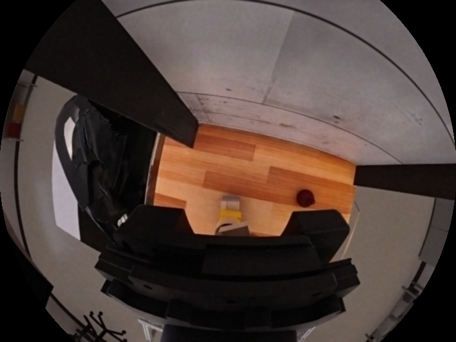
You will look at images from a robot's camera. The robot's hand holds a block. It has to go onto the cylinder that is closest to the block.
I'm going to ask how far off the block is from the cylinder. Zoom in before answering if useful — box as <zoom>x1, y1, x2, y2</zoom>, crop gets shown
<zoom>180, 170, 280, 270</zoom>
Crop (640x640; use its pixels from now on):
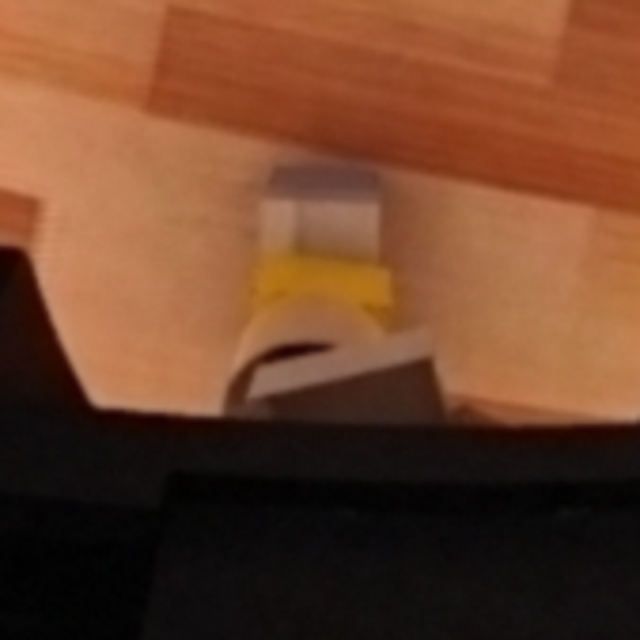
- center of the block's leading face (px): (362, 422)
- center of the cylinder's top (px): (307, 421)
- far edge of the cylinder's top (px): (303, 496)
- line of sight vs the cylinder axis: 25 degrees
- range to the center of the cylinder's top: 17.9 cm
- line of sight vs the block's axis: 24 degrees
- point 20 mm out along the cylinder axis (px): (301, 472)
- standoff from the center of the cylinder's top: 3.2 mm
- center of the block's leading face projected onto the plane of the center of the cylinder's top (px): (362, 414)
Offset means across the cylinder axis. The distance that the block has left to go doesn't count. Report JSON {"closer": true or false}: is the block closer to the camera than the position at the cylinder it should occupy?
{"closer": true}
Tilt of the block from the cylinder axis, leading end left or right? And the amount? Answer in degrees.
right, 1 degree
